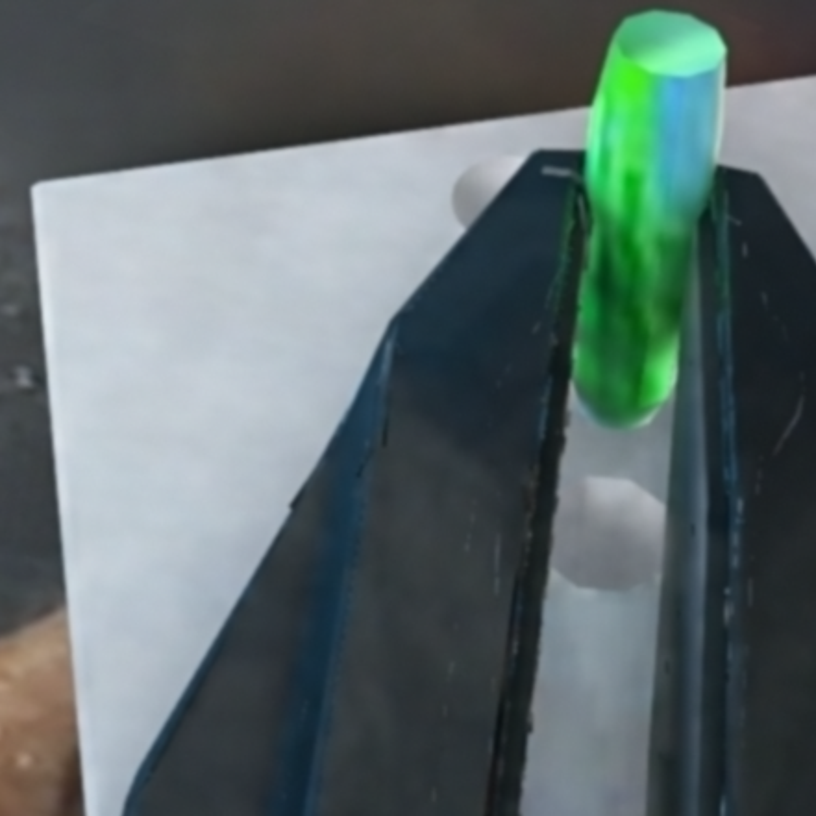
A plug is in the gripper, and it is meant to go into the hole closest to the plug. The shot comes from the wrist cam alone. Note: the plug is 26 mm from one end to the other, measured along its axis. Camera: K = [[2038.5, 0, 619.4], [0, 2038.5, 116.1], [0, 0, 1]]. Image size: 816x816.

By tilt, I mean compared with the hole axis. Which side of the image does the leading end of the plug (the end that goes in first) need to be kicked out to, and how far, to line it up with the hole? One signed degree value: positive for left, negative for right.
-2°
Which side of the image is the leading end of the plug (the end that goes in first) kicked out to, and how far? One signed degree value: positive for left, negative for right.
2°
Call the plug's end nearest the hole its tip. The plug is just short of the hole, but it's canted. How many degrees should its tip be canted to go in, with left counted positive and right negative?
-2°
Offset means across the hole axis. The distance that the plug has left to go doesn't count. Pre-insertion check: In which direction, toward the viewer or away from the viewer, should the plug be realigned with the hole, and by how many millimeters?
Away from the viewer, 4.9 mm
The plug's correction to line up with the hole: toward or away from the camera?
Away
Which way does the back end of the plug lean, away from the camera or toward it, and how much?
Away from the camera, 10 degrees.
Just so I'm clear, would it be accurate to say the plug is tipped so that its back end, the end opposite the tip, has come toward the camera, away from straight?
No
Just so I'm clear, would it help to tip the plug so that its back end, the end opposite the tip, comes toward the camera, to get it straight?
Yes
